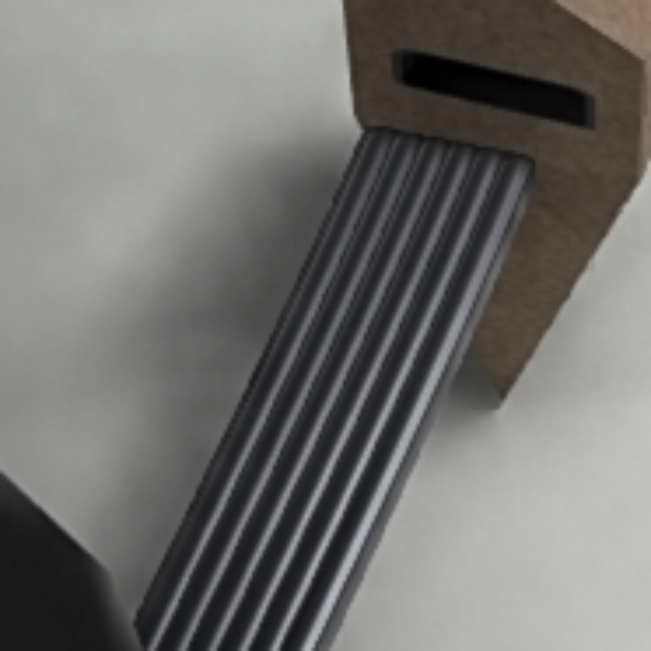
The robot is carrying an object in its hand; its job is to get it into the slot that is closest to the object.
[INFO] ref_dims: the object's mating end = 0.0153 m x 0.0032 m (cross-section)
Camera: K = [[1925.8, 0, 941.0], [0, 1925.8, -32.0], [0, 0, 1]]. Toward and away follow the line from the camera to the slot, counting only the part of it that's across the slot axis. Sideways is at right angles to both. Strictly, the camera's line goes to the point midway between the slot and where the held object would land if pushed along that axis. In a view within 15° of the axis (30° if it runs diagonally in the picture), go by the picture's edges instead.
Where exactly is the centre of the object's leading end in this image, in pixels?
(455, 141)
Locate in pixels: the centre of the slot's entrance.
(493, 87)
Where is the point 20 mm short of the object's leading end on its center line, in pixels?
(366, 333)
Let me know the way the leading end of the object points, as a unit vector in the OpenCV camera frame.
[0.17, -0.69, 0.70]
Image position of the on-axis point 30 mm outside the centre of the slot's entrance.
(350, 362)
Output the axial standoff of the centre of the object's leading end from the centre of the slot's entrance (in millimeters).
3.9
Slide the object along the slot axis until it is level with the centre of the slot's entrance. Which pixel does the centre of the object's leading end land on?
(471, 110)
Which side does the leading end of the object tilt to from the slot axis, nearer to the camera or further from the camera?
Nearer
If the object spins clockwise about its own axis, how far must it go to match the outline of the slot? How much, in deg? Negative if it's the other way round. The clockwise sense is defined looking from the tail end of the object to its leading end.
1.7
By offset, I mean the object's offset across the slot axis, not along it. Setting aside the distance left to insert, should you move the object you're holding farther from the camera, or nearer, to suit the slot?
Nearer
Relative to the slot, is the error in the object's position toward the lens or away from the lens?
Away from the lens
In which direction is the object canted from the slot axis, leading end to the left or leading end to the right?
Left
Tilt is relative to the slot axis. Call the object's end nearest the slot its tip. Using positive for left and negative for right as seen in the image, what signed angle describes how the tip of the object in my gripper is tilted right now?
2.4°
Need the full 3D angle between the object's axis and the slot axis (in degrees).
4.2
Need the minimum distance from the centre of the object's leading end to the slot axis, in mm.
4.1
